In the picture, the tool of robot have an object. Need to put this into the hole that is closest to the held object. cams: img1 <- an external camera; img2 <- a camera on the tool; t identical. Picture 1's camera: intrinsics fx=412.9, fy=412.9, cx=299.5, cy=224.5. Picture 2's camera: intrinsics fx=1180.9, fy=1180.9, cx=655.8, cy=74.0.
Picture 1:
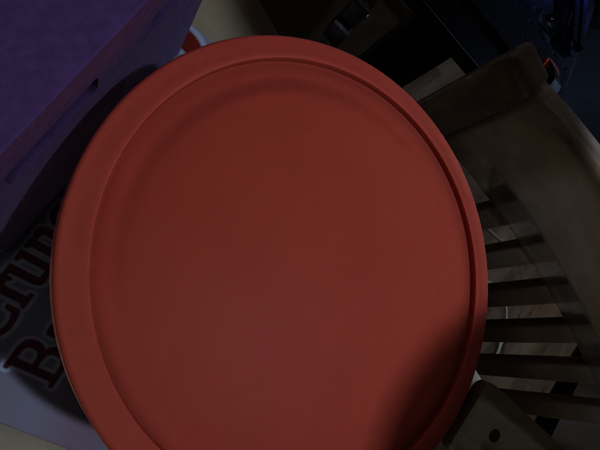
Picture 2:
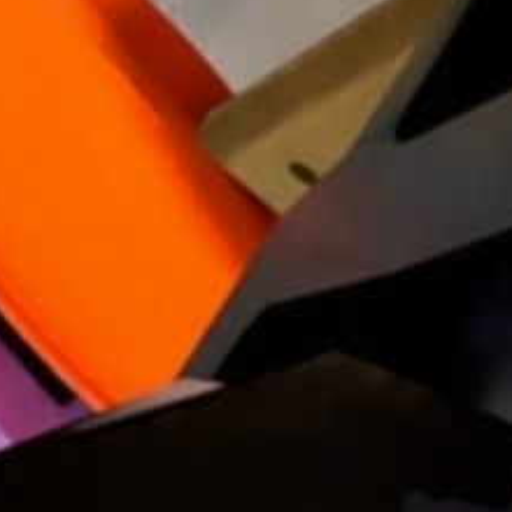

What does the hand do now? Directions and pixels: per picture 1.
Tilt the object's back end 3 deg up in the image and 3 deg away from the camera, pivoting on its leading end. Roll it 12 deg clockwise, as seen from its back end. Then push it straight in.
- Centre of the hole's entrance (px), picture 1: [55, 129]
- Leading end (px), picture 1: [463, 411]
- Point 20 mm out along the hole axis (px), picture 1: [124, 177]
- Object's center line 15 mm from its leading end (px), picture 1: [486, 430]
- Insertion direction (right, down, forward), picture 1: [-0.75, -0.57, -0.33]
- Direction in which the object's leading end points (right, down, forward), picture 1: [-0.73, -0.62, -0.27]
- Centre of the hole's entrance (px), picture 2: [34, 351]
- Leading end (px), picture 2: [269, 184]
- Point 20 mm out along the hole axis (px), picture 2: [52, 337]
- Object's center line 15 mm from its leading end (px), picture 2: [306, 166]
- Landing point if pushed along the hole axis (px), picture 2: [35, 352]
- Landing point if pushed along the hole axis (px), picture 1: [54, 130]
